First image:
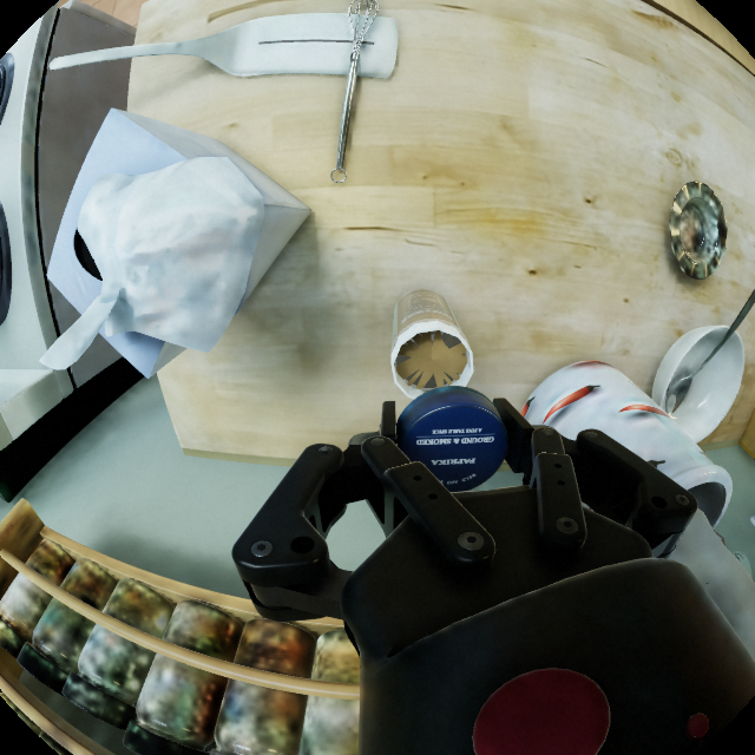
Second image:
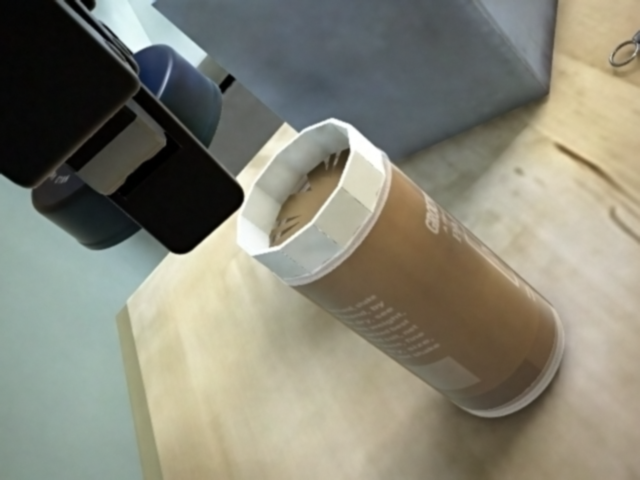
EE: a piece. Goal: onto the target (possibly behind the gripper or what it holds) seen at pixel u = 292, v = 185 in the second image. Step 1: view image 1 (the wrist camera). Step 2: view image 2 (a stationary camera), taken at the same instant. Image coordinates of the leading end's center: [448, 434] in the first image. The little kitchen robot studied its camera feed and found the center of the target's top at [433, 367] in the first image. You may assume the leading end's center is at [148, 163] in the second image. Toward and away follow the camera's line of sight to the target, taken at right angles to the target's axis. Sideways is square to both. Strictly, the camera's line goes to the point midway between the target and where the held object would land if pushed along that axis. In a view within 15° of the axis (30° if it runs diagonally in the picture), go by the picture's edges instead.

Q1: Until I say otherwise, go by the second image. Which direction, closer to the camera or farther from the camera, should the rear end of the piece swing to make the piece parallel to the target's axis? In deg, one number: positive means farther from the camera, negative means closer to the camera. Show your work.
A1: Leading end at [148, 163]
10 mm back along its center line: [117, 139]
If it were straight, that would be at [116, 139]
The difference has a component of 0.5 px closer to the camera
At about 1.12 px/mm, that's 0.5 / 1.12 = 0.4 mm
Its rear end leans asin(0.4 / 10) = 2° that way, so its leading end points farther from the camera
Answer: 2
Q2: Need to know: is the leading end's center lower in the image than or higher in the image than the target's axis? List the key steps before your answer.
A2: Leading end at [148, 163], target at [292, 185]
Gap along the axis ≈ 36.4 mm
Pushed straight on, it lands at [253, 241]
Its miss has a component of 68.3 px down in the image
Scale that way ≈ 3.66 px/mm
Offset = 68.3 / 3.66 = 18.7 mm
Answer: lower
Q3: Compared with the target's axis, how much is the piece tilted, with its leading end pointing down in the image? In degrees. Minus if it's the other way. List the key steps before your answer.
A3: Leading end at [148, 163]
10 mm back along its center line: [117, 139]
If it were straight, that would be at [116, 139]
The difference has a component of 1.2 px up in the image
At about 4.11 px/mm, that's 1.2 / 4.11 = 0.3 mm
Its rear end leans asin(0.3 / 10) = 2° that way, so its leading end points down in the image
Answer: 2
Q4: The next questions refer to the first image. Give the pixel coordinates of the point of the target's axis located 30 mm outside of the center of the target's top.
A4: [439, 394]
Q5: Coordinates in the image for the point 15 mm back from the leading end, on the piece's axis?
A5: [453, 453]
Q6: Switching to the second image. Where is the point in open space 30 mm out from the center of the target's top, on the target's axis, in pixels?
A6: [211, 118]
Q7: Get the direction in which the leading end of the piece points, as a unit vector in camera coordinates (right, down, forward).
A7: [0.64, 0.54, 0.54]
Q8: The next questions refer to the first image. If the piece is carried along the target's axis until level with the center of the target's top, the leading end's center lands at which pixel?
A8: [440, 396]
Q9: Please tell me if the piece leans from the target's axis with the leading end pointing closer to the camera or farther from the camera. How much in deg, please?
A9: farther, 1°
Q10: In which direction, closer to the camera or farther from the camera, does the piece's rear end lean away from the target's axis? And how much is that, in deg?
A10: closer, 1°
